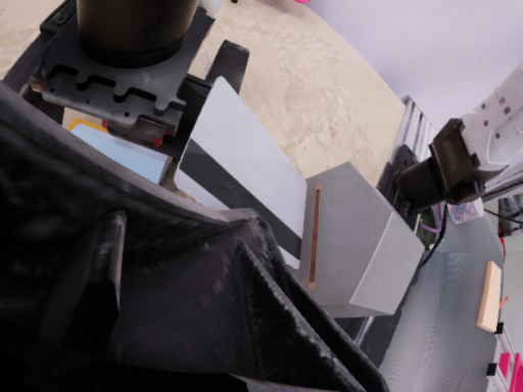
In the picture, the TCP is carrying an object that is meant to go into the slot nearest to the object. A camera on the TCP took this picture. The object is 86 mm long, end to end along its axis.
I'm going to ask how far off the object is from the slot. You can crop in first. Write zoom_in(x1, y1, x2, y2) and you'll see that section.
zoom_in(80, 0, 370, 290)
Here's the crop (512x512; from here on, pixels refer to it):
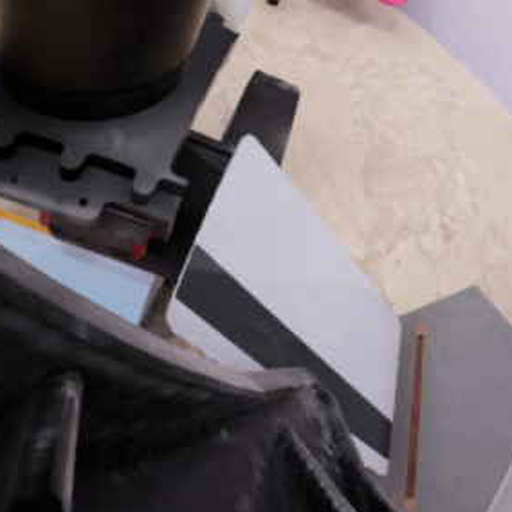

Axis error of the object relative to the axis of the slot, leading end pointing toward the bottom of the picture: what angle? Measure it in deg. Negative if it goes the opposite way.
+9

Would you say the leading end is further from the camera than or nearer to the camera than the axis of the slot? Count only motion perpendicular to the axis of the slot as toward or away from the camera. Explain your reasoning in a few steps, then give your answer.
Leading end at x=394, y=395, slot at x=415, y=411
Gap along the axis ≈ 7.1 mm
Pushed straight in, it lands at x=407, y=403
Its miss has a component of 10.6 px further from the camera
Scale that way ≈ 2.24 px/mm
Offset = 10.6 / 2.24 = 4.7 mm
Answer: Further

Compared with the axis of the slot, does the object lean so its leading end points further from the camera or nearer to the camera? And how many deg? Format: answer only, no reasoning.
Further, 12°

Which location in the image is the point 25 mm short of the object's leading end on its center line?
x=357, y=357

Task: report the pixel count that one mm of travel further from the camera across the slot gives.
2.3

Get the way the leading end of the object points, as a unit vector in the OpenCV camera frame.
[0.52, 0.49, 0.69]

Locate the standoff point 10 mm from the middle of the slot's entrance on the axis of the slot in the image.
x=395, y=399

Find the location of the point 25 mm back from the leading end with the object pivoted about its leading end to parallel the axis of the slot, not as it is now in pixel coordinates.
x=338, y=362
